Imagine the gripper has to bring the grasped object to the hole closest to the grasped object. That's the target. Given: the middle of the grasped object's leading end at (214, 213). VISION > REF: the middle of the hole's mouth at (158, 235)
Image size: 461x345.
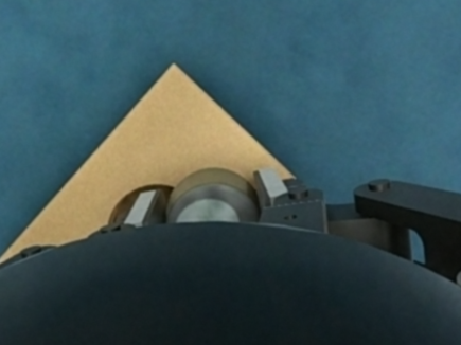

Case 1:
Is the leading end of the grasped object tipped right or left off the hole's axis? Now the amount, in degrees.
Left, 1 deg
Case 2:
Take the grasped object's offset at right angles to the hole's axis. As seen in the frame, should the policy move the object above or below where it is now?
Below
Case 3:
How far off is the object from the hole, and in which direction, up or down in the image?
8 mm up
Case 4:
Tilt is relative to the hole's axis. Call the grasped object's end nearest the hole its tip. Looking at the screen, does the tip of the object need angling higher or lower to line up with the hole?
Lower
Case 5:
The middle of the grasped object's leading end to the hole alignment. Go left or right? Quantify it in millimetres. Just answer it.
Left, 19 mm
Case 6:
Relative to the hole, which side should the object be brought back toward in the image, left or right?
Left
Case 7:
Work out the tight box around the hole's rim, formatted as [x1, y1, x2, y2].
[106, 184, 209, 285]
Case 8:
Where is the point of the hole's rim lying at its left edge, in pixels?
(106, 235)
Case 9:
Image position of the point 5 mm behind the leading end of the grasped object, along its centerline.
(214, 218)
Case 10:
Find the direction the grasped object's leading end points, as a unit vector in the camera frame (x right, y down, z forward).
[-0.03, -0.30, 0.95]
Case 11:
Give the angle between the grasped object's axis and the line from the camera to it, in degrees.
17 deg
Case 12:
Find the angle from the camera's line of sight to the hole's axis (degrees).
13 deg
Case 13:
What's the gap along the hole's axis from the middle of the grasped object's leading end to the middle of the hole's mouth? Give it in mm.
Can't tell exactly when looking along the axis: probably 0 to 18 mm. A side view would settle it.
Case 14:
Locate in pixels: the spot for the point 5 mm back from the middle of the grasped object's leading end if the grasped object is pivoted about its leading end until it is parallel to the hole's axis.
(214, 215)
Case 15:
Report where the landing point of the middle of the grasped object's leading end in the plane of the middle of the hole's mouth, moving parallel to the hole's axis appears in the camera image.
(214, 211)
